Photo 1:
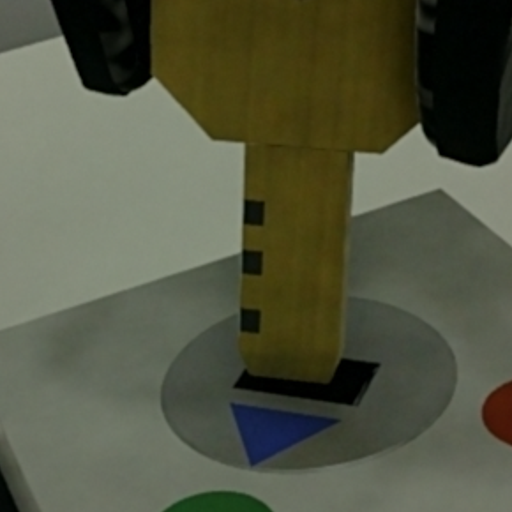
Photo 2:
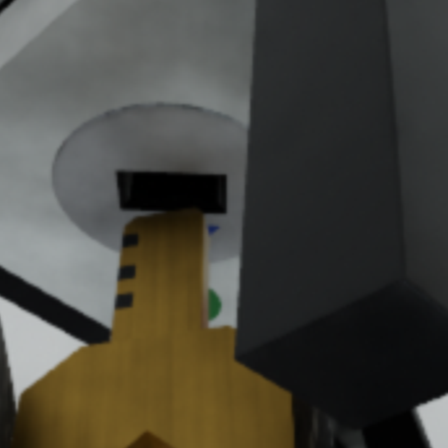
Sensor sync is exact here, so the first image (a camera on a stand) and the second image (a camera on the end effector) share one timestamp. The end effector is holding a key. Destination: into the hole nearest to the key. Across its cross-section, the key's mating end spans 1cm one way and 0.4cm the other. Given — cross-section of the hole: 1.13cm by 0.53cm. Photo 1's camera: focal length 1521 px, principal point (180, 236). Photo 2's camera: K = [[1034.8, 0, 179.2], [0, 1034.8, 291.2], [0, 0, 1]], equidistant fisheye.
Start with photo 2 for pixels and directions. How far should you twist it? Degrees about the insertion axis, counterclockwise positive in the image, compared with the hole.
-11

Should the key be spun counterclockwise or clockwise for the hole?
Clockwise

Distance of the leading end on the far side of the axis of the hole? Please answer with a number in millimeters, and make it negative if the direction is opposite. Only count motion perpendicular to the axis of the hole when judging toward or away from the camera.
2.8

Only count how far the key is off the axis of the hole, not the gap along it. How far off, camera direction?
2.8 mm too far from the camera.

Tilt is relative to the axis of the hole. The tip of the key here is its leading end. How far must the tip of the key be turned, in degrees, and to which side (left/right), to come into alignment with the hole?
2 degrees, right

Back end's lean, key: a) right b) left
a

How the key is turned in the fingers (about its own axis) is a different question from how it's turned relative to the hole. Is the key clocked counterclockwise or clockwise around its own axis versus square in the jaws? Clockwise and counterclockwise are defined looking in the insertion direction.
counterclockwise

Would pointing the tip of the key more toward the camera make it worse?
No

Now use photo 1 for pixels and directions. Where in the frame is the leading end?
(290, 376)

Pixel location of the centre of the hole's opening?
(306, 375)

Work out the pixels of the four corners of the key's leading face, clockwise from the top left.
(248, 365), (337, 375), (332, 387), (242, 377)

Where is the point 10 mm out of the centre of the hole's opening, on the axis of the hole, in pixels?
(295, 292)

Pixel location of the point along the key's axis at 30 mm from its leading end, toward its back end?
(302, 79)

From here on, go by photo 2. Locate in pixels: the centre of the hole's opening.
(172, 192)

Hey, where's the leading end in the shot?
(167, 217)

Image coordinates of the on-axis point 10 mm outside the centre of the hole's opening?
(164, 257)

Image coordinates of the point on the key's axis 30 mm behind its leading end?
(156, 391)

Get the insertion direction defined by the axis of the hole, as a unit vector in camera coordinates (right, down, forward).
[0.09, -0.81, 0.58]

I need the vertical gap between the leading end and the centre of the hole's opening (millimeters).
1.8 mm

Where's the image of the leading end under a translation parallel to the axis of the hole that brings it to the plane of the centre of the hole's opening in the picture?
(168, 206)

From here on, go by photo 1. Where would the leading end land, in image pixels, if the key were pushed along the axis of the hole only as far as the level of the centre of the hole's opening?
(292, 390)

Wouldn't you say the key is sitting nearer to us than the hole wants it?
Yes

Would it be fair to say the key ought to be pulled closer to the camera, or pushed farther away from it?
pushed
